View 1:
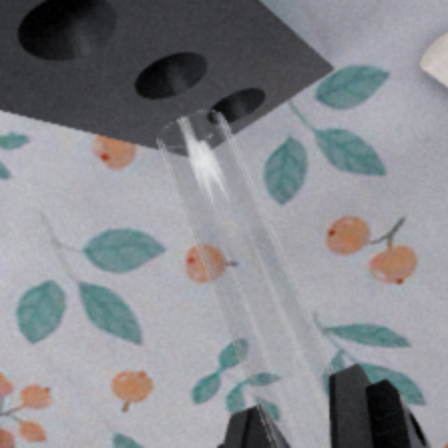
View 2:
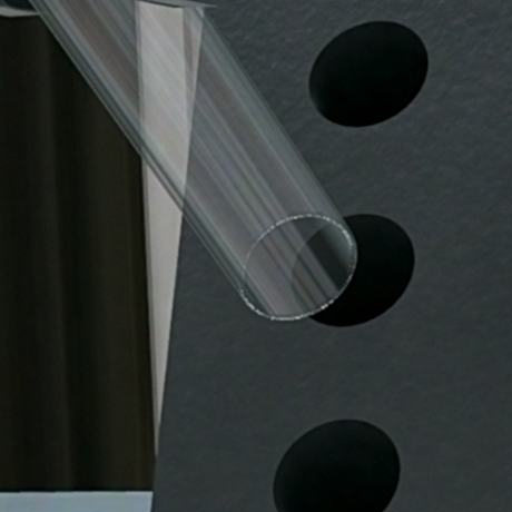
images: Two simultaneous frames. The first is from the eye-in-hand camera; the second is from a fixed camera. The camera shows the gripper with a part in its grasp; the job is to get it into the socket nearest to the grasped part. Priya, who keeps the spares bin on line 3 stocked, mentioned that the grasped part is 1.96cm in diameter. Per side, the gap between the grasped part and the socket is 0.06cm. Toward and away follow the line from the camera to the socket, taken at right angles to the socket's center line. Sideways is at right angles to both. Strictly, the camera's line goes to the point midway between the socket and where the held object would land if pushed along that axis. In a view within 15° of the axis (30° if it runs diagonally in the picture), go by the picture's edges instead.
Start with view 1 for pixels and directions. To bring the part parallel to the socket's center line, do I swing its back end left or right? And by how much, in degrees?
Right, 1 degree

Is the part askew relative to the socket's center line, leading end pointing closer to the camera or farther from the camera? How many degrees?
0 degrees

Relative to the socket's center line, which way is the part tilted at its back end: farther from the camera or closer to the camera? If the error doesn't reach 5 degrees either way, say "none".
none

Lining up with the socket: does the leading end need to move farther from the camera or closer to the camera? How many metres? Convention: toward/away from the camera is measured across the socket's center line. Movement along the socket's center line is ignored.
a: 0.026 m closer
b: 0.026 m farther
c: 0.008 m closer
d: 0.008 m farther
c

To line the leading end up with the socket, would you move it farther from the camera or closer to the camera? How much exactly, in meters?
Closer, 0.008 m
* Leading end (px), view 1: (191, 129)
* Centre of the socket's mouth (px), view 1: (171, 76)
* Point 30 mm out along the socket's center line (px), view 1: (213, 172)
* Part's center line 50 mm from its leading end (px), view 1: (260, 301)
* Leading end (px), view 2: (298, 266)
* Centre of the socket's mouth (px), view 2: (352, 269)
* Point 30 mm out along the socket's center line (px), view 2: (289, 172)
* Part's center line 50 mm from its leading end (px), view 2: (178, 91)
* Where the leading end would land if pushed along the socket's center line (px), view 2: (325, 308)
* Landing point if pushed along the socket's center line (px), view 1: (174, 90)
